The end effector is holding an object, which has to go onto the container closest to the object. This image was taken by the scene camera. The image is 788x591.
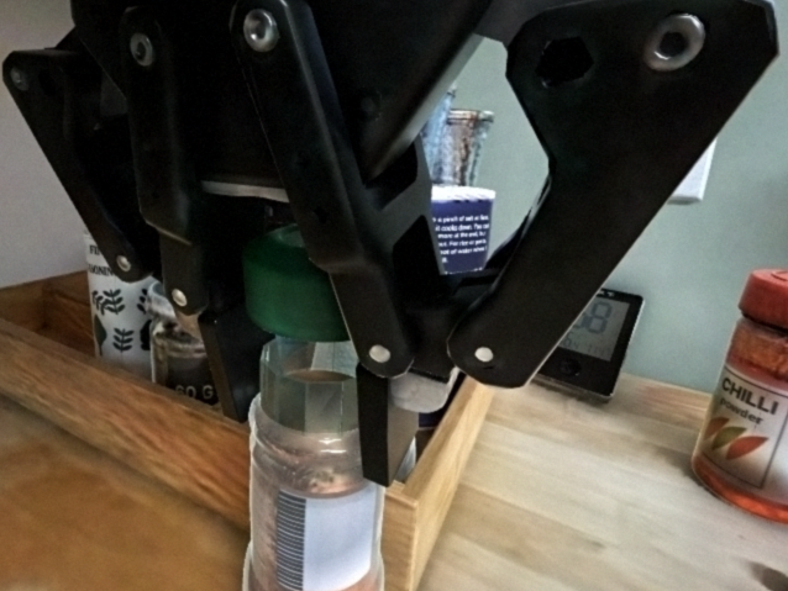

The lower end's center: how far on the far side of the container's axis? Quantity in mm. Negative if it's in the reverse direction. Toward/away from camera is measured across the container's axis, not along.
-3
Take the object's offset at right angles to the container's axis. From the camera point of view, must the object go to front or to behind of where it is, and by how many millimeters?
To behind, 3 mm
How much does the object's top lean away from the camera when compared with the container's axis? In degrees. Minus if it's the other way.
-5
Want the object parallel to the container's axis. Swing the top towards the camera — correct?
no
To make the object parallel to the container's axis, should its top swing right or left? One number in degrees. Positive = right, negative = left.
+1
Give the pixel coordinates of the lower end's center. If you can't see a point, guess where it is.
(322, 305)
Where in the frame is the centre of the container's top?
(322, 353)
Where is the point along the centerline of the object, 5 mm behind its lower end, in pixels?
(323, 288)
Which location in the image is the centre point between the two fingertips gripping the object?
(318, 427)
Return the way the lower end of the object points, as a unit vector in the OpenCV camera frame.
[-0.03, 0.94, 0.33]
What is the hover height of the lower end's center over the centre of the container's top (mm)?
15 mm
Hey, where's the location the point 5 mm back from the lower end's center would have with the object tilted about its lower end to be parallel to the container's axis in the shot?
(323, 287)
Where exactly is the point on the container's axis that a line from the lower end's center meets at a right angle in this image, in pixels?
(324, 302)
